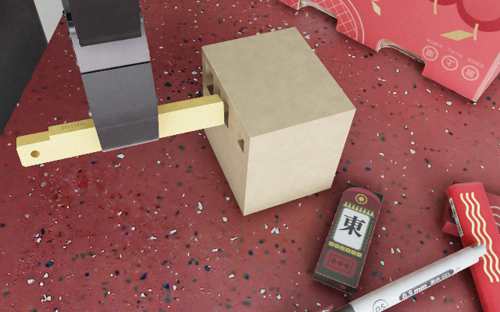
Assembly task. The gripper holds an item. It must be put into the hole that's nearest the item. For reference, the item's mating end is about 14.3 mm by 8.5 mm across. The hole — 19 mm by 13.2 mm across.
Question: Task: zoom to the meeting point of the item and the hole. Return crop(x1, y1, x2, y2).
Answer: crop(150, 50, 280, 180)
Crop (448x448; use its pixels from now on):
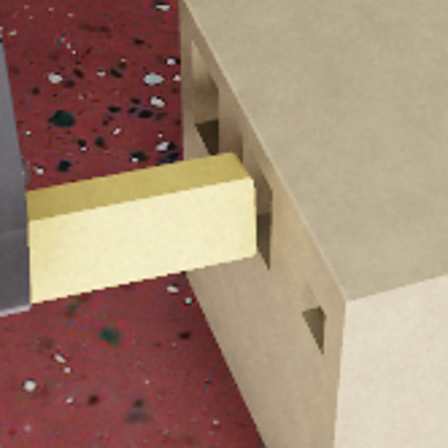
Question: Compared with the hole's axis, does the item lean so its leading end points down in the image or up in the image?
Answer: down
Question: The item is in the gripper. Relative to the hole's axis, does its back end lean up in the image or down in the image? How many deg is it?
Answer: up, 2°
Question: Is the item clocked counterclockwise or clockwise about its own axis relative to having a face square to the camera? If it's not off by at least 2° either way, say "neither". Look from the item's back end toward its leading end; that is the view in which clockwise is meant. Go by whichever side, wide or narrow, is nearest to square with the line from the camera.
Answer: clockwise
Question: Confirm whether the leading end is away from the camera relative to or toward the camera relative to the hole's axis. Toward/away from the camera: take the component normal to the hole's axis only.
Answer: toward
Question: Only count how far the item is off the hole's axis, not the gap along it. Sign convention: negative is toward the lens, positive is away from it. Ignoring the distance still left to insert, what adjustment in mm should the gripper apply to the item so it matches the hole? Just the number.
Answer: 4.8
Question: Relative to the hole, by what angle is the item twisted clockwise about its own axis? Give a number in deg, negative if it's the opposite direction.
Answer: -14
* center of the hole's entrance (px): (256, 205)
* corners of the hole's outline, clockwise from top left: (242, 135), (272, 191), (270, 273), (242, 218)
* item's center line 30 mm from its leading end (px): (58, 241)
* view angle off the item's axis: 75°
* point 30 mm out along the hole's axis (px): (75, 250)
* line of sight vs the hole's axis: 75°
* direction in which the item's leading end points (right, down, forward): [0.93, -0.22, 0.30]
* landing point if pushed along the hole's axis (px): (263, 199)
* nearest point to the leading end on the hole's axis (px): (240, 209)
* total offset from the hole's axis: 4.9 mm
